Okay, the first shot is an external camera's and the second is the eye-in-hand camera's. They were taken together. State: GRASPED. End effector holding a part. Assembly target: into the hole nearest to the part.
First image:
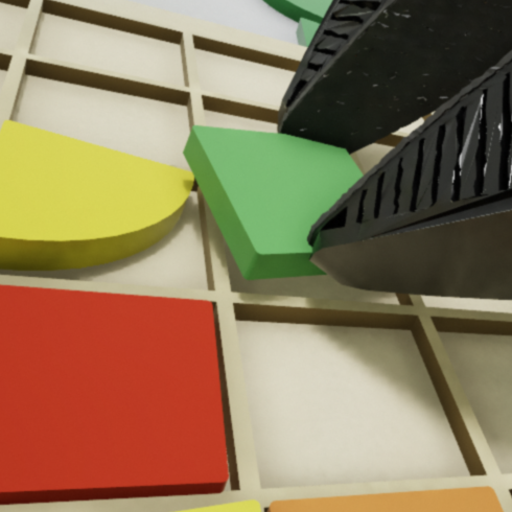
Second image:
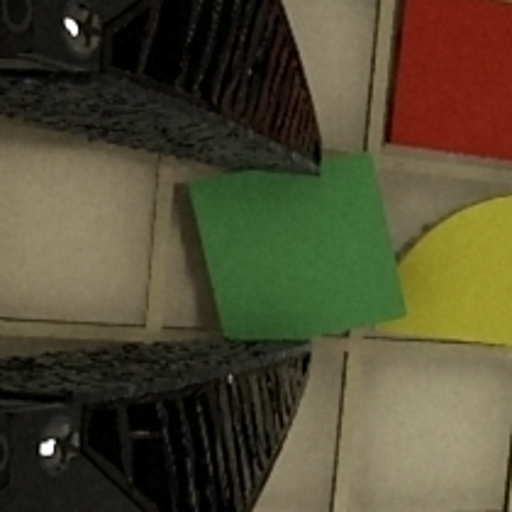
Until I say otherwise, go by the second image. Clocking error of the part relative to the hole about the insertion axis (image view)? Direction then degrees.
CCW 17 deg

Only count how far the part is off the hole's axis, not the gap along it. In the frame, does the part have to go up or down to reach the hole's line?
It has to go up in the frame.

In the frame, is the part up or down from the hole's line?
It's down from the line in the frame.

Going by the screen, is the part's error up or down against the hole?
The error is down on the screen.

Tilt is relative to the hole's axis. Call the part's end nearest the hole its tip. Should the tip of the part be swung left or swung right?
It should be swung left.

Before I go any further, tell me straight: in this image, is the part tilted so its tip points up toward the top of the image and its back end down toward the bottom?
No

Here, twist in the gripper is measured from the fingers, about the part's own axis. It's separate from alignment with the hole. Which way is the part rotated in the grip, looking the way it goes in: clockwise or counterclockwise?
counterclockwise

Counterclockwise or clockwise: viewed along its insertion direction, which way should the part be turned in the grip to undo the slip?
It should be turned clockwise in the grip.

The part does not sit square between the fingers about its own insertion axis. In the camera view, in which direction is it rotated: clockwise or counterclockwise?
Counterclockwise

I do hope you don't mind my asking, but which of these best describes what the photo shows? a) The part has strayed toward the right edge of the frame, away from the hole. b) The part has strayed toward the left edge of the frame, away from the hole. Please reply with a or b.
a

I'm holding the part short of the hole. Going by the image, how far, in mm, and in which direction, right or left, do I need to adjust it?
4 mm, left

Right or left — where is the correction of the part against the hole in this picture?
Left
